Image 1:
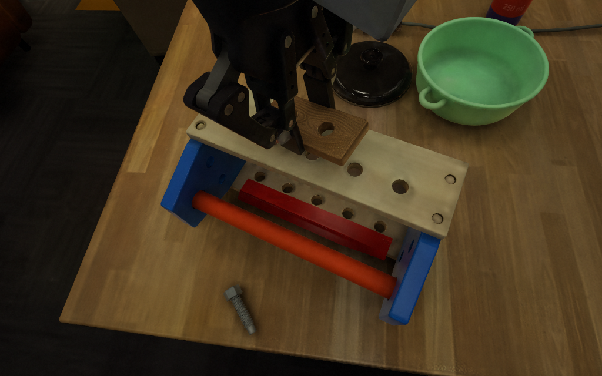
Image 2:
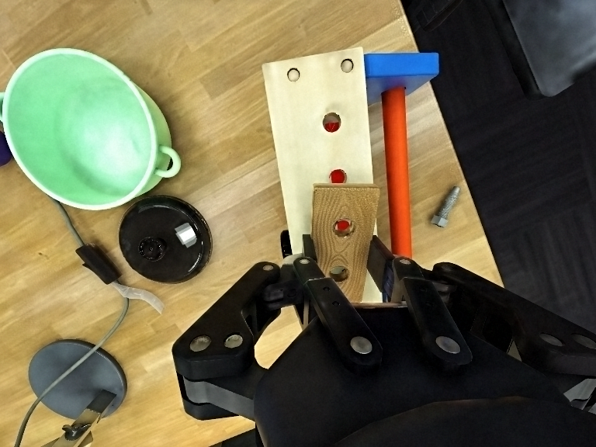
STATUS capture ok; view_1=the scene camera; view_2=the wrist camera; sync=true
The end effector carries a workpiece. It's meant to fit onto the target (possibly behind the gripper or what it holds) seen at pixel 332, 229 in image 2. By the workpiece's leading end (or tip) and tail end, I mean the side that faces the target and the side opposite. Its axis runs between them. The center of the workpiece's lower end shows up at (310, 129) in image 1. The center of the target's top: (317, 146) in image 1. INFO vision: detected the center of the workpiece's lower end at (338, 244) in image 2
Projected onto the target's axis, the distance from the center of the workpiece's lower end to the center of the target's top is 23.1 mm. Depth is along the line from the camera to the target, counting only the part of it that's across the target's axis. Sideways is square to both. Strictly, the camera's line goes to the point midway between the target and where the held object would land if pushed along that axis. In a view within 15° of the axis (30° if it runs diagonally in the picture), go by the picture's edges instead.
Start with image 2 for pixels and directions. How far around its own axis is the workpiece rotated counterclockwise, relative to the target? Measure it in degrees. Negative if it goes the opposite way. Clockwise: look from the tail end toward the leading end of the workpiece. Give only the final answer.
-9
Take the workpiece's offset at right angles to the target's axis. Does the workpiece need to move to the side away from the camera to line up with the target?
No
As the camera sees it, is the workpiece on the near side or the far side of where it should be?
the far side
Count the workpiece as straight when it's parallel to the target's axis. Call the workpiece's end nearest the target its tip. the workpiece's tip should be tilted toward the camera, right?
no
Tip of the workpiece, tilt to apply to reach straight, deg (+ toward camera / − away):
-12°
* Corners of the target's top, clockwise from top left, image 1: (222, 79), (470, 162), (447, 237), (184, 132)
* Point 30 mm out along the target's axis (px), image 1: (316, 126)
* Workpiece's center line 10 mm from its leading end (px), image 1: (307, 121)
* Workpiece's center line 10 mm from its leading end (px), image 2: (340, 252)
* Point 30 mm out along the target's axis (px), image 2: (338, 240)
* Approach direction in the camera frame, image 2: [0.02, -0.22, 0.98]
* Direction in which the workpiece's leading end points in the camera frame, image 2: [-0.01, -0.42, 0.91]
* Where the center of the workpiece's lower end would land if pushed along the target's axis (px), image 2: (333, 235)
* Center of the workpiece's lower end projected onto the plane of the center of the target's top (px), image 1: (312, 144)
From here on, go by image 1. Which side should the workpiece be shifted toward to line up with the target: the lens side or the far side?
the lens side
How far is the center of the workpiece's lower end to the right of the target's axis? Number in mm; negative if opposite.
-5
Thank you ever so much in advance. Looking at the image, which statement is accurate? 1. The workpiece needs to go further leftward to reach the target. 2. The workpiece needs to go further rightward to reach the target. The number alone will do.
2
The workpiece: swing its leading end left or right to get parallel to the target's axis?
Left
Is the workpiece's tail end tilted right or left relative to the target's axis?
Left
